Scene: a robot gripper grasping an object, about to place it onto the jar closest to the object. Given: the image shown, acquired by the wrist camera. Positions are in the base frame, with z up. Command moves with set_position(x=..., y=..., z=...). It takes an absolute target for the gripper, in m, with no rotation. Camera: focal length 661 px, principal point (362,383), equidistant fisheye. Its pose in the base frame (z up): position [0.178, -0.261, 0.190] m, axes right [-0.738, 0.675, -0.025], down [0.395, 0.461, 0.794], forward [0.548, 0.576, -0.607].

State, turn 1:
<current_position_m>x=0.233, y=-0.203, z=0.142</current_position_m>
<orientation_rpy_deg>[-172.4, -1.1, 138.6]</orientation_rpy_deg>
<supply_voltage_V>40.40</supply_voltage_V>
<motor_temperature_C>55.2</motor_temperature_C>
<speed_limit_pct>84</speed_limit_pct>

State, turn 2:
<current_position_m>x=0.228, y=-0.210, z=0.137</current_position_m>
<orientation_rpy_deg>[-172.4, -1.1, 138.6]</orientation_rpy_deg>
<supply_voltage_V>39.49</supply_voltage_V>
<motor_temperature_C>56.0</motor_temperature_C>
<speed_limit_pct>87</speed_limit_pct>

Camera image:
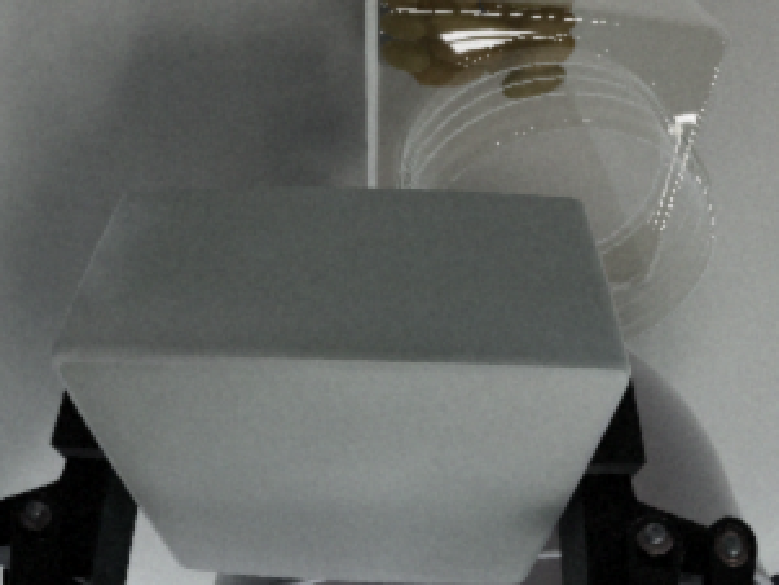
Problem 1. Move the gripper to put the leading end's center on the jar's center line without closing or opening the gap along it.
set_position(x=0.197, y=-0.200, z=0.137)

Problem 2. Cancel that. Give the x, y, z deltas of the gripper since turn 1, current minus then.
x=-0.005, y=-0.007, z=-0.005

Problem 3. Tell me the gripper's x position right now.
0.228 m

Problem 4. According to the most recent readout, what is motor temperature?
56.0 C
